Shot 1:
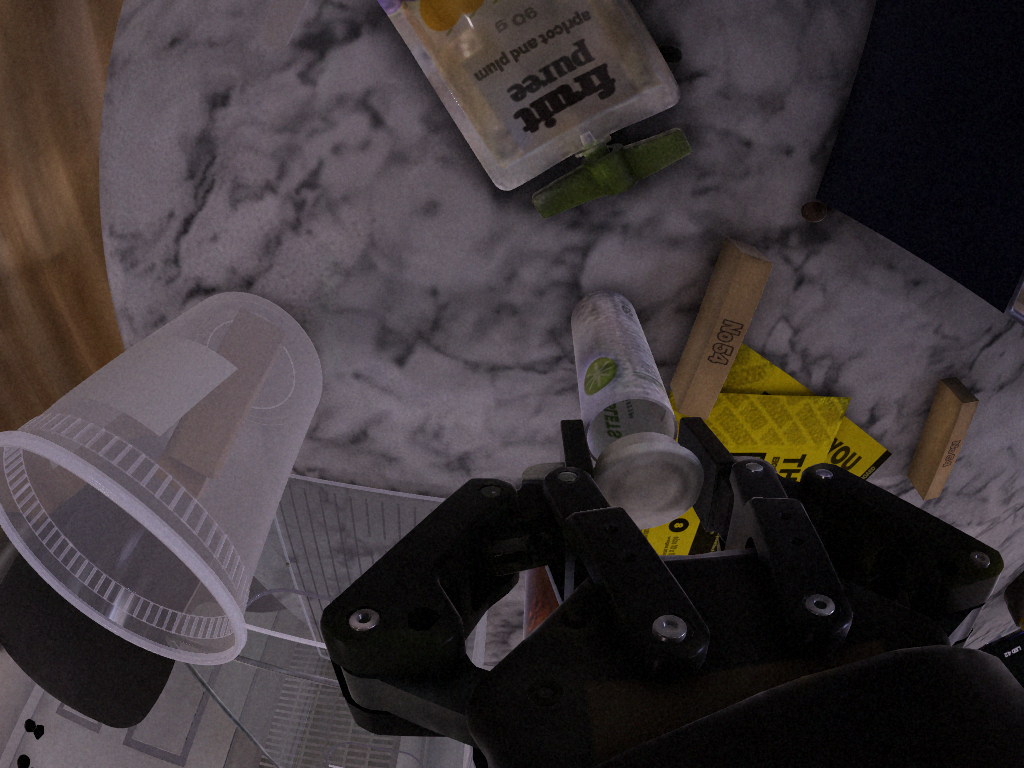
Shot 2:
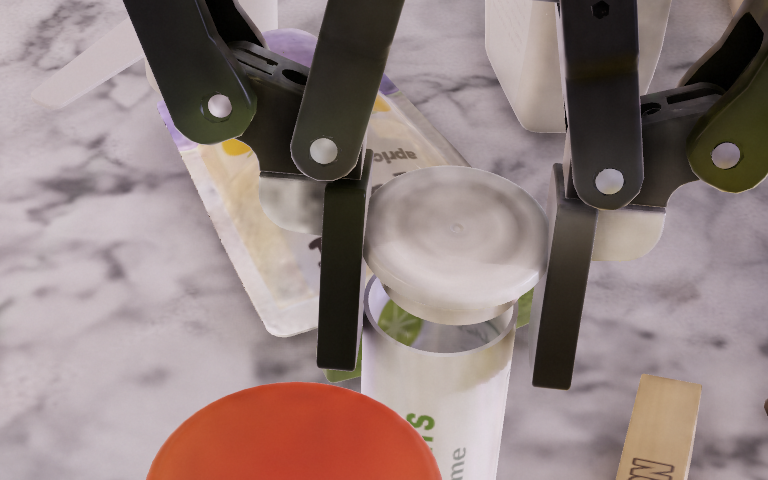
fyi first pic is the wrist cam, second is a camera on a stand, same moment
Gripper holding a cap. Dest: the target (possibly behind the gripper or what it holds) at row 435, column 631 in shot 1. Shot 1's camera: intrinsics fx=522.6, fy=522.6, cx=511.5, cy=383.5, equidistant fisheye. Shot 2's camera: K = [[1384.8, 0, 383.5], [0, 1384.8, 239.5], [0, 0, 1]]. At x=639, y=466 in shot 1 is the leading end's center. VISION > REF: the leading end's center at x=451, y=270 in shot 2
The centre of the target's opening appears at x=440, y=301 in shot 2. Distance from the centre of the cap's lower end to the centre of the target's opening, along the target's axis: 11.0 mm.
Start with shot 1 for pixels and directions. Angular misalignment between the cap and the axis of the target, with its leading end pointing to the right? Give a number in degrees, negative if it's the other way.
-0.6

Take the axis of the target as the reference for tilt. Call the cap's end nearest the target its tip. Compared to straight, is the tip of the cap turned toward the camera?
Yes

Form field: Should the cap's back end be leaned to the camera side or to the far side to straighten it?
The back end should be leaned 3.9° to the camera side.

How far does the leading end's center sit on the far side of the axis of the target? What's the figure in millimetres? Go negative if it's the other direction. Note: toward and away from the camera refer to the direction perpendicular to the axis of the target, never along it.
3.3

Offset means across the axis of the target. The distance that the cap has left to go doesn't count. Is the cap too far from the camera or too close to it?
Too far from the camera, by 3.3 mm.

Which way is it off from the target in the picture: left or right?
Right

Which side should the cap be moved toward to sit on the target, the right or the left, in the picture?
left
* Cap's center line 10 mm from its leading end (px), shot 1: x=645, y=491
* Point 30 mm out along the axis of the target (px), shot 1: x=645, y=505
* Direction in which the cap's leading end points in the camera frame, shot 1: [0.01, -0.59, 0.81]
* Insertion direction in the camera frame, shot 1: [0.05, -0.54, 0.84]
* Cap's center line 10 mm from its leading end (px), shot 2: x=456, y=231
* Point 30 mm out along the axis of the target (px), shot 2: x=449, y=178
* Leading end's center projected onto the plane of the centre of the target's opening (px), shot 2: x=448, y=313
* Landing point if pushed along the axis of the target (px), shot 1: x=634, y=443
